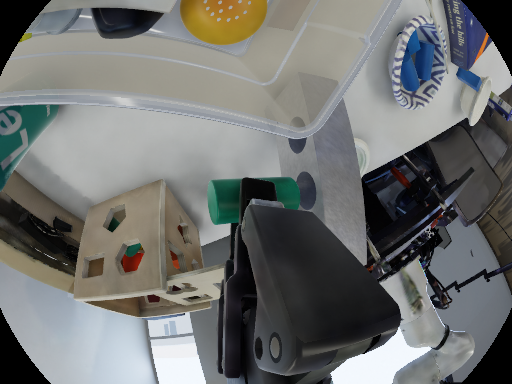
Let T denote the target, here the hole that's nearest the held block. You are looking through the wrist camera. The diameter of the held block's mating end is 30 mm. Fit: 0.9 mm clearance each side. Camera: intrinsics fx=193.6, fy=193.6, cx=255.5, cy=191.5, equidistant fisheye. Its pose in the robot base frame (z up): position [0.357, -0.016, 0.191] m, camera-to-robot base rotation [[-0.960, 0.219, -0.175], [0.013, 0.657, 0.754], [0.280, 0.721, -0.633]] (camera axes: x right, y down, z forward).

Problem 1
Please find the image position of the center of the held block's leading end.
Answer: x=289, y=195
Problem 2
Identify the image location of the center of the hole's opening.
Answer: x=305, y=190
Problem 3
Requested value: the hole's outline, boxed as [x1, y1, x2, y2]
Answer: [295, 171, 316, 210]
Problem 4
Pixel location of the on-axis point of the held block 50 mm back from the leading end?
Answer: x=226, y=201
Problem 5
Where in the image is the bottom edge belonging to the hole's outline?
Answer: x=307, y=210
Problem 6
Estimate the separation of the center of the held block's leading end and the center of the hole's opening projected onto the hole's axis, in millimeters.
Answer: 16 mm
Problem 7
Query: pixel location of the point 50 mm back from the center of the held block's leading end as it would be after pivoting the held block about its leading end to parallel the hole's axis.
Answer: x=224, y=203
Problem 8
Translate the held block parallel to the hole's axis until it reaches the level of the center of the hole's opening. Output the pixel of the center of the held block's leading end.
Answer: x=306, y=193
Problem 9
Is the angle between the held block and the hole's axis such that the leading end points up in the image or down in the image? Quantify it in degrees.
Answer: down, 2 degrees
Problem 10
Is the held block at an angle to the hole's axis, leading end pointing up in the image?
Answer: no
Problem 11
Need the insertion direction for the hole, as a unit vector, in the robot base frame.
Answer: [-0.99, 0.17, 0.00]
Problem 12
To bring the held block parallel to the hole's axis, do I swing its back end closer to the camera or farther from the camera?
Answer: farther
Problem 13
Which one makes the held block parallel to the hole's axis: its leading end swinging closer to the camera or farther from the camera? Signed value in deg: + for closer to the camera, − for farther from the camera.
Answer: +8
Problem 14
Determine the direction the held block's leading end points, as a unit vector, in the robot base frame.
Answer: [-0.95, 0.29, -0.07]
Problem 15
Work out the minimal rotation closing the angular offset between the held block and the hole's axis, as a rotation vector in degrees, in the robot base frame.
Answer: [1, 4, 7]
